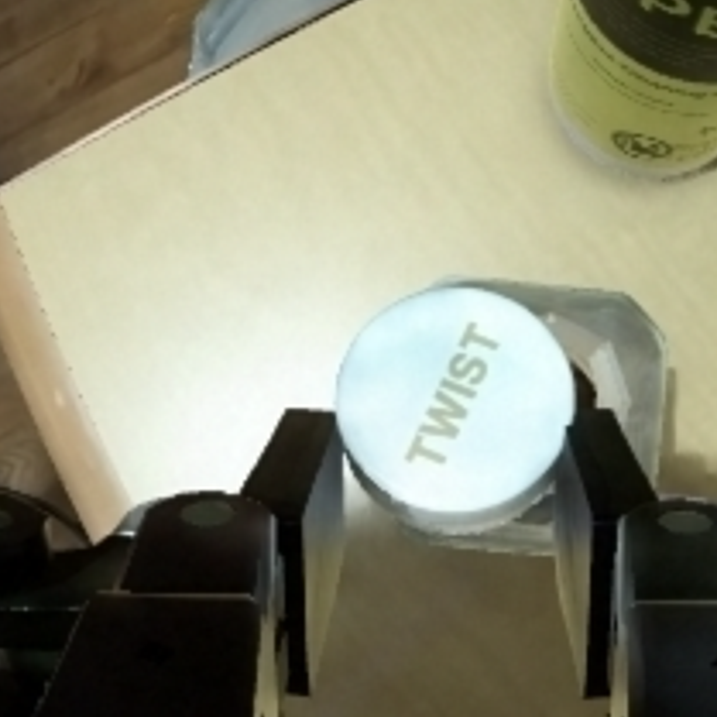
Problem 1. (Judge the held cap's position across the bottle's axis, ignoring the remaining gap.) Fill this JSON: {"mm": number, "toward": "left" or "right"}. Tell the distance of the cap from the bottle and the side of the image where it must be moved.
{"mm": 14, "toward": "right"}
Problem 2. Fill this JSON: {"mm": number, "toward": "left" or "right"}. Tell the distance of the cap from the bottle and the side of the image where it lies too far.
{"mm": 14, "toward": "left"}
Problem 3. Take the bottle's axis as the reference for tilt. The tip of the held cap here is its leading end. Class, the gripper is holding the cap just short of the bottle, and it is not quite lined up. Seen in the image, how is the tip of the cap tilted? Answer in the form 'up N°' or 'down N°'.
down 7.3°
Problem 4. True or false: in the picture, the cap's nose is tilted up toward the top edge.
False
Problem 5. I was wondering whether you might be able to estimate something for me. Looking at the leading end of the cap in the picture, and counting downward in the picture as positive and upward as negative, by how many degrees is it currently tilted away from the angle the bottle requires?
+7.3°
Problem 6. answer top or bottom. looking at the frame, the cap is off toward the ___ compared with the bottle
bottom
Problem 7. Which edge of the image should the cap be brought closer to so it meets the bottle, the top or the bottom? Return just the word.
top
